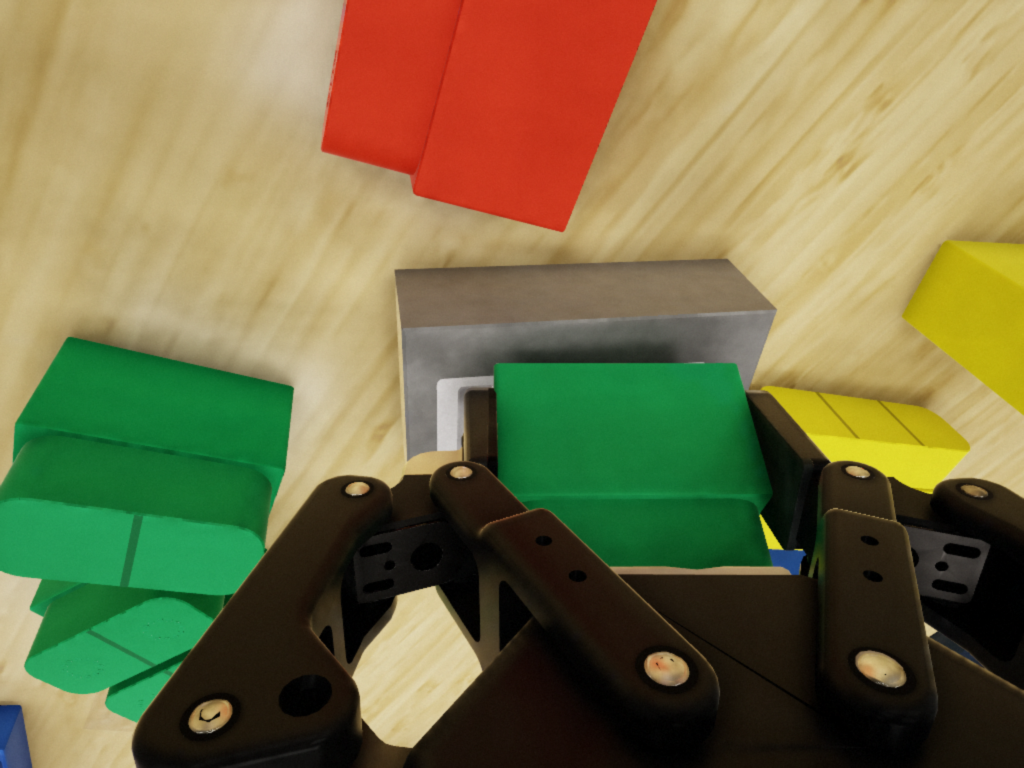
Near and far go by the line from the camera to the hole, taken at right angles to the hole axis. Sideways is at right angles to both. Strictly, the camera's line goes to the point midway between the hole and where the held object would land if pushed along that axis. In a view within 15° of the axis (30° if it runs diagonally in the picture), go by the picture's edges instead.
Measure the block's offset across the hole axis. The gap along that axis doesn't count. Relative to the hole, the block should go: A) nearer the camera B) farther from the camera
B
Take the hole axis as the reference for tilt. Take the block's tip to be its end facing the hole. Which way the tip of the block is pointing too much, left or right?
It points too much to the right.
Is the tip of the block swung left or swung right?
It's swung right.
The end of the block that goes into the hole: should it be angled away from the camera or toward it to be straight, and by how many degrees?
Away from the camera, 11°
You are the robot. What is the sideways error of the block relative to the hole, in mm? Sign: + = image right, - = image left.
+13.6 mm
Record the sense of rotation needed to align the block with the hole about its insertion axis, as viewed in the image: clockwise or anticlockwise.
clockwise
